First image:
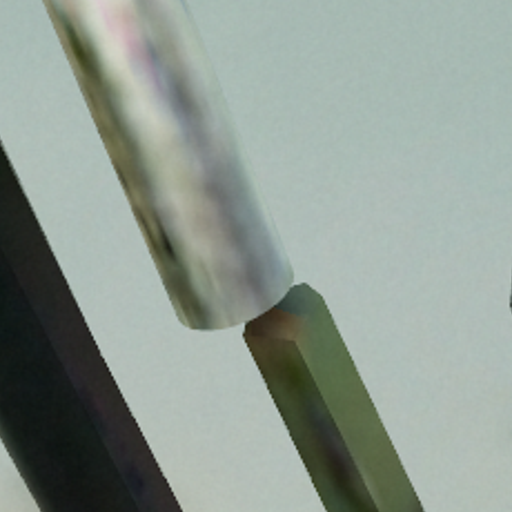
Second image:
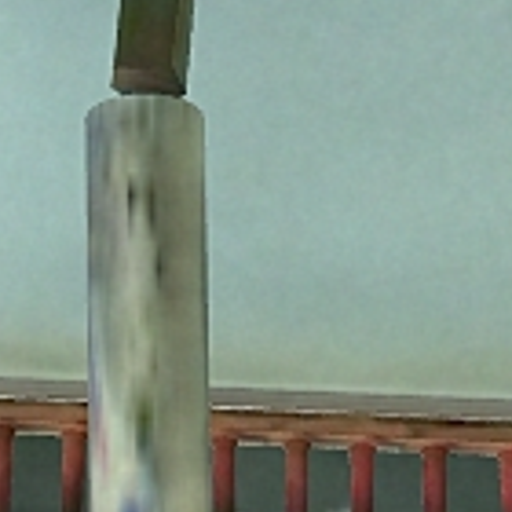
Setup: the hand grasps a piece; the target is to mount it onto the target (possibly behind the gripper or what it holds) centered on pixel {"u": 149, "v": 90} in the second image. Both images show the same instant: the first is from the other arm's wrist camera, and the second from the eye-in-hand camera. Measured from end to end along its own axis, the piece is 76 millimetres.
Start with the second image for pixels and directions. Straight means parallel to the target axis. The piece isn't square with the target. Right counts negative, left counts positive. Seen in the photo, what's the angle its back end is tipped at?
-4°
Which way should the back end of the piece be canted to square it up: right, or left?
It should be canted left.
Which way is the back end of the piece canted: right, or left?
It's canted right.
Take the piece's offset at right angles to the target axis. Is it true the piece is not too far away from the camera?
Yes
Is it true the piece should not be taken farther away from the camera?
No
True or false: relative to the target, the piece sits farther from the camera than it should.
False
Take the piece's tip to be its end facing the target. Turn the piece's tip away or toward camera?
away
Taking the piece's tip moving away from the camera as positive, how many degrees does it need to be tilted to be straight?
6°
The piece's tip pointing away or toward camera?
toward
